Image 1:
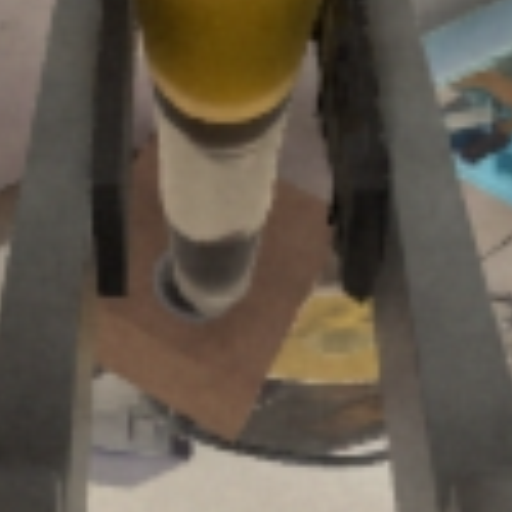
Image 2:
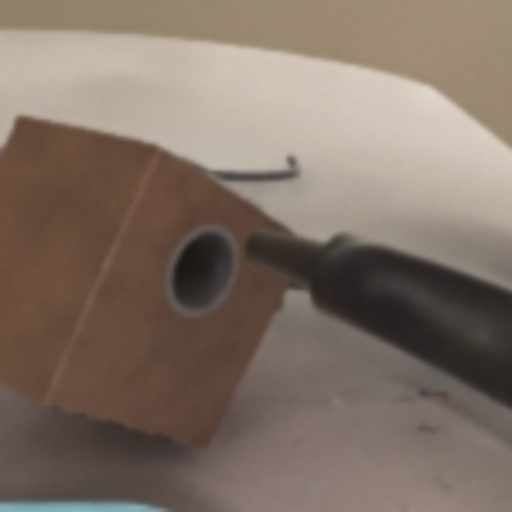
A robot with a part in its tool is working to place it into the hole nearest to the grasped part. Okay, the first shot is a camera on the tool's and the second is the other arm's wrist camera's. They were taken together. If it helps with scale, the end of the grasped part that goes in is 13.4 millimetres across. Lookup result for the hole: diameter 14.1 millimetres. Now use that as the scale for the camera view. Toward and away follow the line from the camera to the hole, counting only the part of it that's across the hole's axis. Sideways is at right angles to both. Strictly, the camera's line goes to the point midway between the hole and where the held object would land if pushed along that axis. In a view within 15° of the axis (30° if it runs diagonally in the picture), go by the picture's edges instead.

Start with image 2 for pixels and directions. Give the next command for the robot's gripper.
Tilt the part's rear end 3° toward the bottom of the picture and 6° nearer to the camera, pivoting on its leading end. Move the part 7.2 mm toward the bottom of the picture and 4.6 mm further from the camera. Then push it straight in.
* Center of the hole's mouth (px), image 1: [195, 281]
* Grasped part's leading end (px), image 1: [211, 301]
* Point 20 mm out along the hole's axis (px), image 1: [208, 238]
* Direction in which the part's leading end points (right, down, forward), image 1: [0.05, 0.54, 0.84]
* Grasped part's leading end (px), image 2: [256, 245]
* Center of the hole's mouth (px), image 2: [203, 271]
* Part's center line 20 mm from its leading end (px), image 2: [378, 289]
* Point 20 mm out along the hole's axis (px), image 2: [306, 314]
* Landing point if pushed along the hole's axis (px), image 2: [201, 225]
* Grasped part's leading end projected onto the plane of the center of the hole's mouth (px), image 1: [203, 322]
